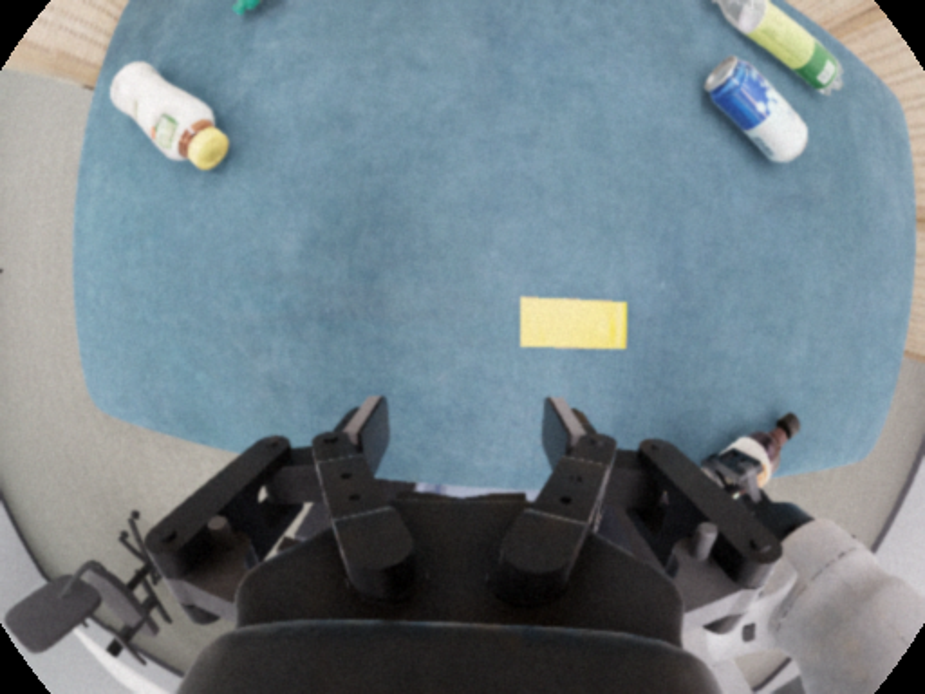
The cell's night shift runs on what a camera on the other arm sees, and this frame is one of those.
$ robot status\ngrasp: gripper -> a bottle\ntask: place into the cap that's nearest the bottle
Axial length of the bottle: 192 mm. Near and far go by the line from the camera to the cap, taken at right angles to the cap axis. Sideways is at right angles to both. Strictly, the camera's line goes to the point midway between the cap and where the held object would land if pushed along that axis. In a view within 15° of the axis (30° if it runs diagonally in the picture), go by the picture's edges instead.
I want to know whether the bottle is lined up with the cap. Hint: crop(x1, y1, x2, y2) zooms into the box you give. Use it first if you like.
crop(680, 360, 870, 550)
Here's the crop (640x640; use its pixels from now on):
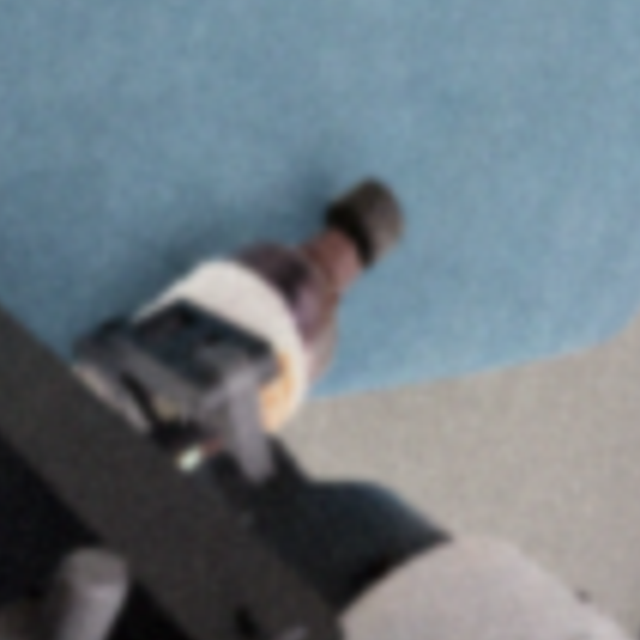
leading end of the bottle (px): (336, 256)
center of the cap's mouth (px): (348, 237)
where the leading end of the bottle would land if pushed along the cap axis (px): (358, 239)
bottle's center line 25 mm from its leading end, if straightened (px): (290, 291)

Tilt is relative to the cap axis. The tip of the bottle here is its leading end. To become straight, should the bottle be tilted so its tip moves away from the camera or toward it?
It should be tilted so its tip moves toward the camera.

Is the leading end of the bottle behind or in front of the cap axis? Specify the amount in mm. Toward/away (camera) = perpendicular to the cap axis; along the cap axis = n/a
Hard to tell from this view: somewhere between 15 mm in front and 4 mm behind. A closer look or another angle would help.

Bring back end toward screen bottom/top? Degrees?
Toward screen top, 5°
